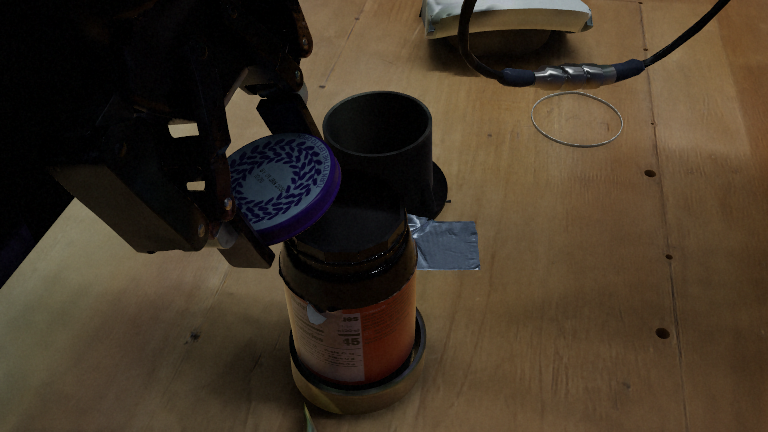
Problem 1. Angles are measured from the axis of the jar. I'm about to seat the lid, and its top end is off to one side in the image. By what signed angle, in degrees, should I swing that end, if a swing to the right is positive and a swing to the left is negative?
15°
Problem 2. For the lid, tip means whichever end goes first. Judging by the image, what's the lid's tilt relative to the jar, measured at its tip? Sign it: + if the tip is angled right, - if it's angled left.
15°
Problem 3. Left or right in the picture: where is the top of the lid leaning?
Left
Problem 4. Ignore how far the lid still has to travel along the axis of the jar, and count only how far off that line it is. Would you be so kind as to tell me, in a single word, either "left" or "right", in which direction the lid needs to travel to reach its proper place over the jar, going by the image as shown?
right
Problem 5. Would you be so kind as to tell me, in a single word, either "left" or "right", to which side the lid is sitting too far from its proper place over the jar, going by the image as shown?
left
